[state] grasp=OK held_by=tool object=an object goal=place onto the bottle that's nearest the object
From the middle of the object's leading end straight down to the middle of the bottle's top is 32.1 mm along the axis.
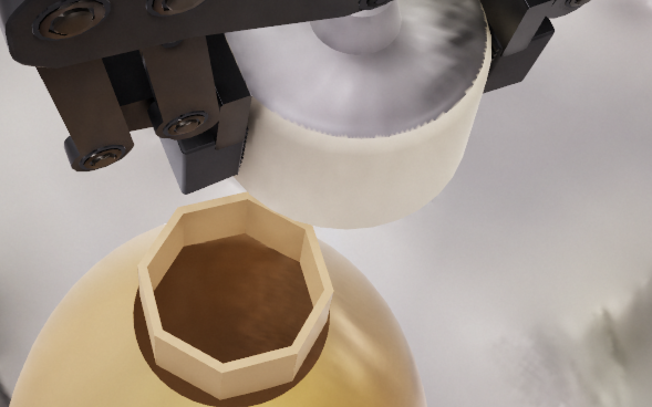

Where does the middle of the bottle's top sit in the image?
(235, 278)
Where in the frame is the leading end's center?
(339, 119)
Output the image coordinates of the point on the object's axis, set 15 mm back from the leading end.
(349, 60)
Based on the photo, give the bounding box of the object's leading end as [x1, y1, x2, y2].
[212, 17, 465, 232]
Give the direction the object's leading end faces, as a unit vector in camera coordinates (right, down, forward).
[-0.08, 0.55, 0.83]
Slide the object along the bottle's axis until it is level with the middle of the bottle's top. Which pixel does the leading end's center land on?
(320, 217)
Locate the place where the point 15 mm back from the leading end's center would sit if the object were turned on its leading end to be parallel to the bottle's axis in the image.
(350, 62)
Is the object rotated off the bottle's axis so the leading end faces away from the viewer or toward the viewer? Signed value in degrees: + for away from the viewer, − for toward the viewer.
-1
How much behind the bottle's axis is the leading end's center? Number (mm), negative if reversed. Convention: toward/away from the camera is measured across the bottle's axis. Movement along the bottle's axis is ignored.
+12.7
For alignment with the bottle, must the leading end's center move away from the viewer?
No
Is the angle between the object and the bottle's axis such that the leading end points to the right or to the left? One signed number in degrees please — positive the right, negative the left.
+1
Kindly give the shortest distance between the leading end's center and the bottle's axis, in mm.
17.7
